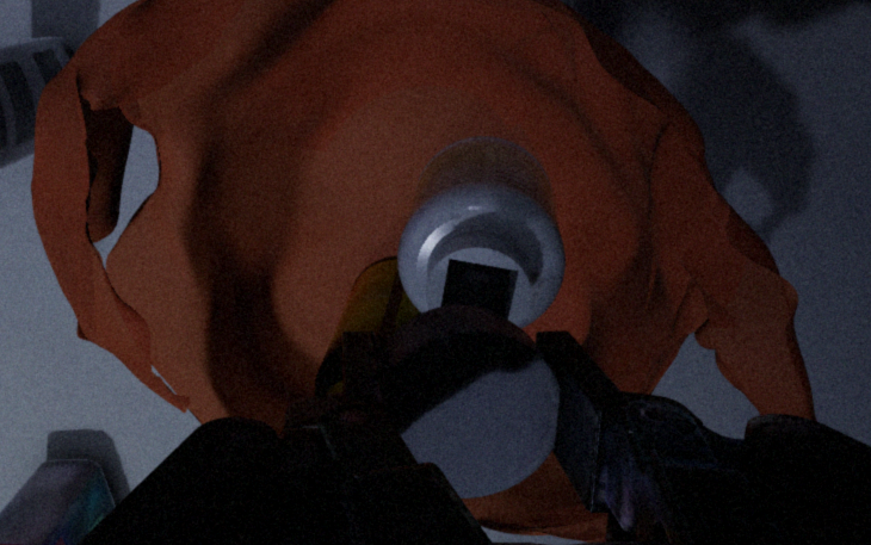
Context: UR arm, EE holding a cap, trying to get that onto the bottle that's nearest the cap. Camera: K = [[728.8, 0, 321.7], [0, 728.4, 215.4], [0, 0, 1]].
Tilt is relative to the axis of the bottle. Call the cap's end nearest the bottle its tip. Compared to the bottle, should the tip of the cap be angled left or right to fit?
Right.
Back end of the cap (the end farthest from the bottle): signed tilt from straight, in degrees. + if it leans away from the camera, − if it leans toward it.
-4°
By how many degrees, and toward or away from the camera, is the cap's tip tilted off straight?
4 degrees, away from the camera.
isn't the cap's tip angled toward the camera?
no
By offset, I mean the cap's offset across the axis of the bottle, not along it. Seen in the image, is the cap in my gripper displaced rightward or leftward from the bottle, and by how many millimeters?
Leftward, 4.4 mm
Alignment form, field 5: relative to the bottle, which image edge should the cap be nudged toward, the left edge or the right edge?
Right edge
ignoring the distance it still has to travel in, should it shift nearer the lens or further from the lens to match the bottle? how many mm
further from the lens, 9.7 mm
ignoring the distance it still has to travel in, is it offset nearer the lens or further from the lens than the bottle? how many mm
nearer the lens, 9.7 mm
